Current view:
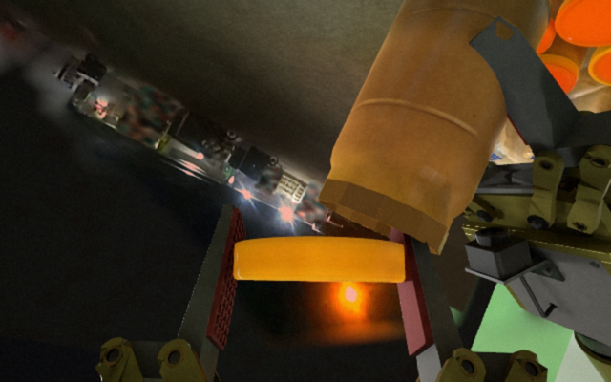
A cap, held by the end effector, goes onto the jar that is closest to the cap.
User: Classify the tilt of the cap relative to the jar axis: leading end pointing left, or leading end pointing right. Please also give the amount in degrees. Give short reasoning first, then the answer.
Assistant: Leading end at (318, 247)
10 mm back along its center line: (318, 270)
If it were straight, that would be at (308, 267)
The difference has a component of 9.6 px right
At about 2.22 px/mm, that's 9.6 / 2.22 = 4.3 mm
Its back end leans asin(4.3 / 10) = 25° that way, so its leading end points left
=> left, 25°
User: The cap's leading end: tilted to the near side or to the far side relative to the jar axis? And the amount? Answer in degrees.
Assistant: far side, 7°
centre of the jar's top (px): (373, 226)
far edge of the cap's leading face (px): (323, 254)
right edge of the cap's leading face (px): (401, 248)
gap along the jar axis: 21.4 mm
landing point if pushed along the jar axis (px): (337, 205)
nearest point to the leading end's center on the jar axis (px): (357, 264)
